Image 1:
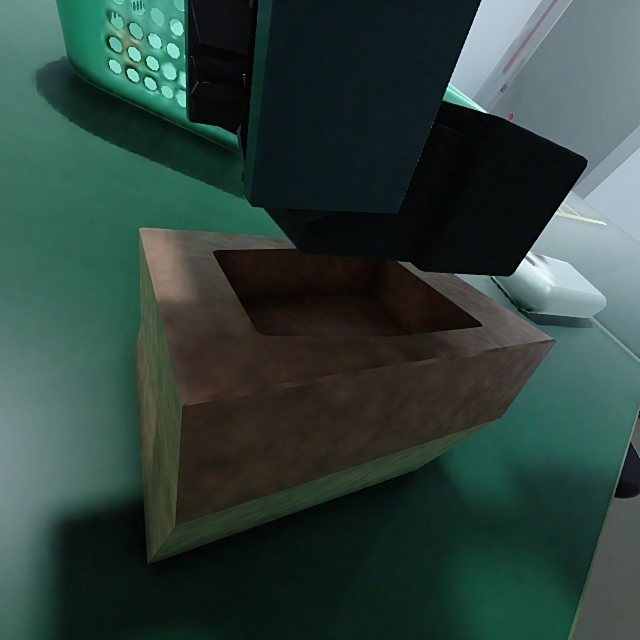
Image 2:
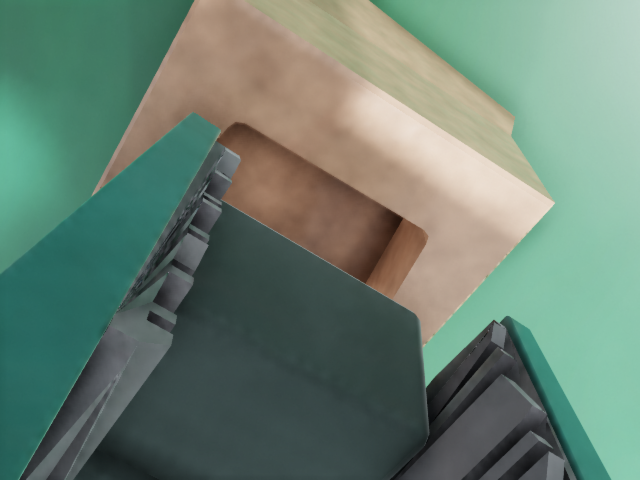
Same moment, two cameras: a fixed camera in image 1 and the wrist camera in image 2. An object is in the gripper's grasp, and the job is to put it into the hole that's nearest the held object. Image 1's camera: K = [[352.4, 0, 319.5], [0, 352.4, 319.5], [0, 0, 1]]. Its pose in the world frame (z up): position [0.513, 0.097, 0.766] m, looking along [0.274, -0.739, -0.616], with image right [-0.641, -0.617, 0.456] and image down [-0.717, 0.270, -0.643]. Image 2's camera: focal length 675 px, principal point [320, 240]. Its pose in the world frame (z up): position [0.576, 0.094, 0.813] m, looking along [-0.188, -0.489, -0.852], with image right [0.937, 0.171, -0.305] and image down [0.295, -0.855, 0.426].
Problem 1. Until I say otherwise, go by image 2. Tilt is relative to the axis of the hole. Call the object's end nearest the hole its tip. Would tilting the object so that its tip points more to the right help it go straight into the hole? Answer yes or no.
no
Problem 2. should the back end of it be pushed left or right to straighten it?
right
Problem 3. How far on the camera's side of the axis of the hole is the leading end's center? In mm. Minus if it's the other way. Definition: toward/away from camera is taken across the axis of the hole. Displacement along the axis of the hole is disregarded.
-4
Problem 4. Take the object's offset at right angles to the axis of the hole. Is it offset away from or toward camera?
Away
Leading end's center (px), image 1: [375, 228]
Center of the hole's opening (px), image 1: [345, 284]
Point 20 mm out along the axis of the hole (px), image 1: [368, 213]
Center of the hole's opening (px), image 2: [243, 310]
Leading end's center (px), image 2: [222, 383]
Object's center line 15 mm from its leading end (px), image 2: [201, 450]
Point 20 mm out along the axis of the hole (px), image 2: [230, 383]
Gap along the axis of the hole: 16 mm
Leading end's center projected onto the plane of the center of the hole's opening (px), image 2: [234, 324]
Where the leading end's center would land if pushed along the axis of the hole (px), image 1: [356, 284]
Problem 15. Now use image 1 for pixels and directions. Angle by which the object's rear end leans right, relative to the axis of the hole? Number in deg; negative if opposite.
4
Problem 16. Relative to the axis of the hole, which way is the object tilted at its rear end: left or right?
Right
